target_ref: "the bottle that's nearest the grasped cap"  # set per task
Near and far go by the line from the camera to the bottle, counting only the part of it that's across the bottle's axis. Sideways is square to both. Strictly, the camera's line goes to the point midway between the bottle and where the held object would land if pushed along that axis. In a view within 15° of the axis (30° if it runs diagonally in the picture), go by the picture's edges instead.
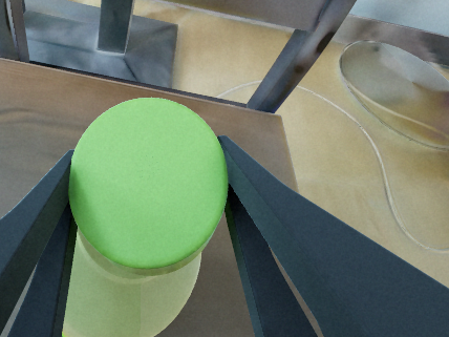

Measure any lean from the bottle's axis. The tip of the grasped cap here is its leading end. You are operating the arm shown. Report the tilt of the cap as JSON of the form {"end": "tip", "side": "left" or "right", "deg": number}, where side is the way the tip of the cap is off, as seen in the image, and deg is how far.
{"end": "tip", "side": "right", "deg": 10}
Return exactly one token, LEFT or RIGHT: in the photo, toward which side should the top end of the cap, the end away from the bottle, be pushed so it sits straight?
RIGHT
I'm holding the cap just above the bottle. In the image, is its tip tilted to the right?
Yes
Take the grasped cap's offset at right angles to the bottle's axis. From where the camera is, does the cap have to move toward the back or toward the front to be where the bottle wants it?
front
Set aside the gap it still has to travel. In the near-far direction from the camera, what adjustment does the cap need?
Move it nearer the camera.
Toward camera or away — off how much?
5 mm away from the camera.
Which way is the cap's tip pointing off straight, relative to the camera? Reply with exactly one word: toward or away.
away
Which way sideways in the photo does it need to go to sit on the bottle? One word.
left
